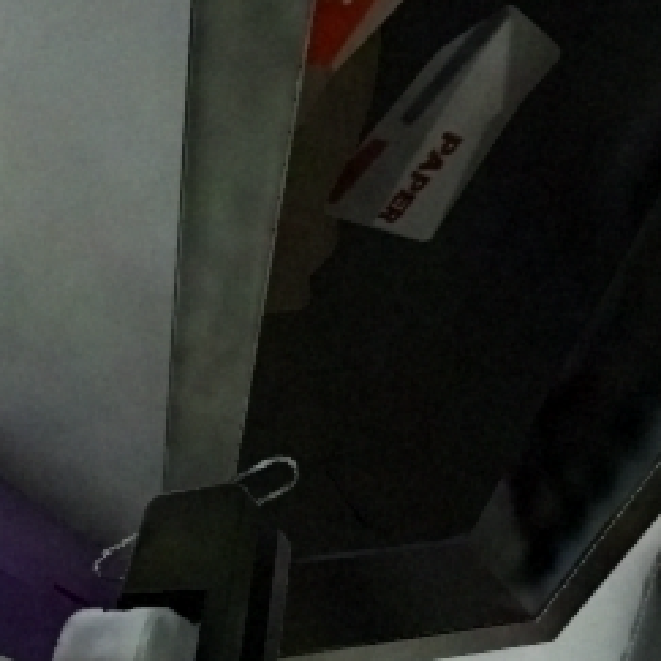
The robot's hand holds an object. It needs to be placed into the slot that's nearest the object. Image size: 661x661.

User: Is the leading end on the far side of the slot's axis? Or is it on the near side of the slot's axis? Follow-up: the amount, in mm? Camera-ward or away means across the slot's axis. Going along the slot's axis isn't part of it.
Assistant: 2 mm to the far side

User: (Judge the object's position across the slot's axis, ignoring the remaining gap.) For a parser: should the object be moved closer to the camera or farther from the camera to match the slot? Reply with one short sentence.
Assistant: It should be moved closer to the camera.

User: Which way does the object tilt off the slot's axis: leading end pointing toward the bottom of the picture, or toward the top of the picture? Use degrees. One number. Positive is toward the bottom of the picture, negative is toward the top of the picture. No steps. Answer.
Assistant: -6
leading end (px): (98, 576)
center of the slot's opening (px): (72, 596)
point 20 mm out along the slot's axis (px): (144, 545)
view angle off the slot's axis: 59 degrees
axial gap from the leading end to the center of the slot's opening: 6 mm
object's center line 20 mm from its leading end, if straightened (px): (171, 524)
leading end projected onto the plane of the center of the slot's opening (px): (76, 592)
